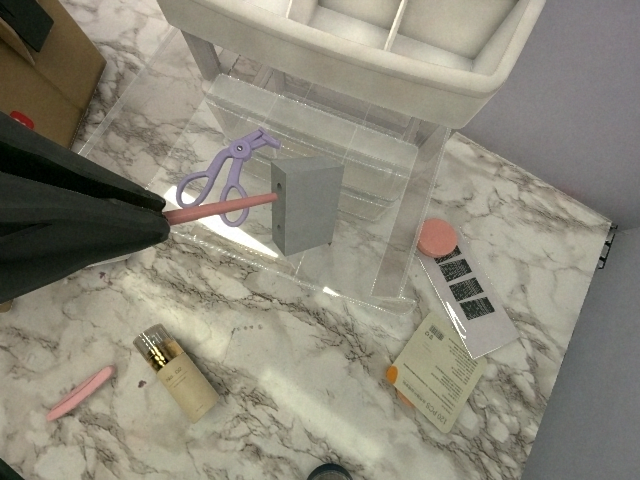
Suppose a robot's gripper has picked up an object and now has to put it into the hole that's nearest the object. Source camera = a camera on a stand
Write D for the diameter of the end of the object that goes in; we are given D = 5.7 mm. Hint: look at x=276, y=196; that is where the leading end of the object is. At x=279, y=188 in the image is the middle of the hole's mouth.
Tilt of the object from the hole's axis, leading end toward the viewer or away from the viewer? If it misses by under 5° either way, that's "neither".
neither
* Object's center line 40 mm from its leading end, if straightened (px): x=199, y=210
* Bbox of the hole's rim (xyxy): [277, 182, 282, 194]
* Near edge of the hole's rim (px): x=281, y=188
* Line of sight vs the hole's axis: 67.1°

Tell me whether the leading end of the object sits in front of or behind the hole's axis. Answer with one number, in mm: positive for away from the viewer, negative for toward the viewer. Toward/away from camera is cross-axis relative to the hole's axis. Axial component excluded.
-6

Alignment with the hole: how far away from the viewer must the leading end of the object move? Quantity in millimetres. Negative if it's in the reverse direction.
6
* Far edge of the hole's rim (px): x=277, y=189
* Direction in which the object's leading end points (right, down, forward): [0.83, -0.28, 0.49]
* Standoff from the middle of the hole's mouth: 5 mm
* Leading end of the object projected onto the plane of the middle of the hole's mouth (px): x=284, y=195
